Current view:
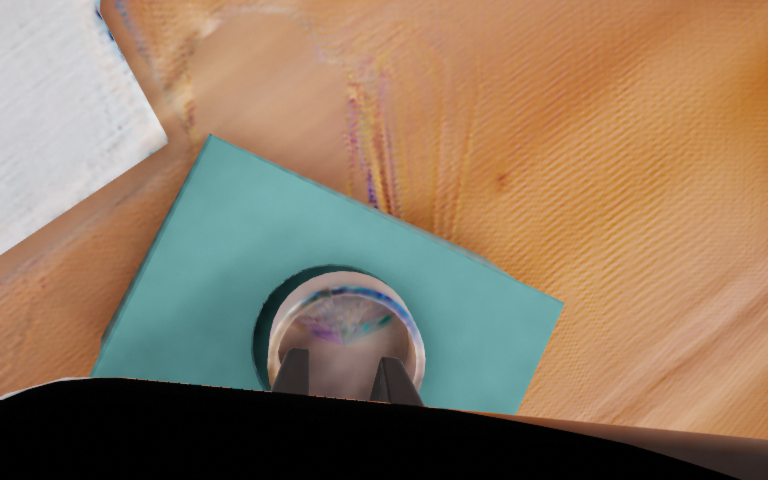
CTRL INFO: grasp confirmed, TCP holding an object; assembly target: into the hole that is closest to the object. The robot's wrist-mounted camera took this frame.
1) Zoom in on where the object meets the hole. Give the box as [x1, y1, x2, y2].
[130, 130, 470, 470]
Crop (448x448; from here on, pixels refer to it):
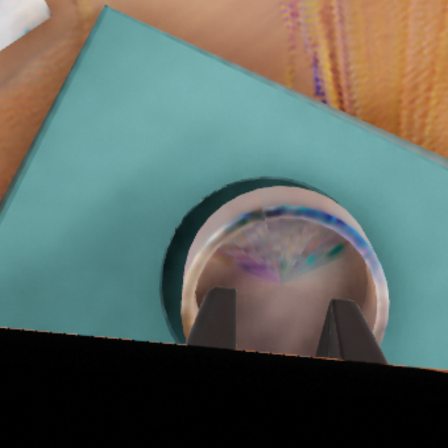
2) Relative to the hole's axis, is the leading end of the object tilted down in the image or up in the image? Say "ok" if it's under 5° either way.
up
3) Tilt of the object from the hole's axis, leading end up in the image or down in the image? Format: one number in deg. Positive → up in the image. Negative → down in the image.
14
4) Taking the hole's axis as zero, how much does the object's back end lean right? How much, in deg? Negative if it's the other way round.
0
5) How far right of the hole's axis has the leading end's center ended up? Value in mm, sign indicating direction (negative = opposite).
1
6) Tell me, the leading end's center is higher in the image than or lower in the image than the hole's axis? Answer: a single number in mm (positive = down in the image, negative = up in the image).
-1
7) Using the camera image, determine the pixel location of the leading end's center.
x=280, y=280
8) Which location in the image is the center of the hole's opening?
x=268, y=284
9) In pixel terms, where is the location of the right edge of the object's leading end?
x=376, y=279
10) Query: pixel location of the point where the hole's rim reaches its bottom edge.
x=267, y=393
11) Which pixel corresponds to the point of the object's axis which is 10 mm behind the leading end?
x=284, y=302
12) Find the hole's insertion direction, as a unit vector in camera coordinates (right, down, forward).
[-0.09, 0.07, 0.99]
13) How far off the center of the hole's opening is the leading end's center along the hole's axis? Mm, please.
Can't tell exactly from nearly end-on: about 7 to 25 mm. A side view would help.
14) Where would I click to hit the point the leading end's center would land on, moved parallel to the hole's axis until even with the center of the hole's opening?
x=276, y=277
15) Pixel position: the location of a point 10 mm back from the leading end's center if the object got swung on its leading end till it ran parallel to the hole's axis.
x=284, y=283
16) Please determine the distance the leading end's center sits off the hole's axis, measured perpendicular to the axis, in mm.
2 mm
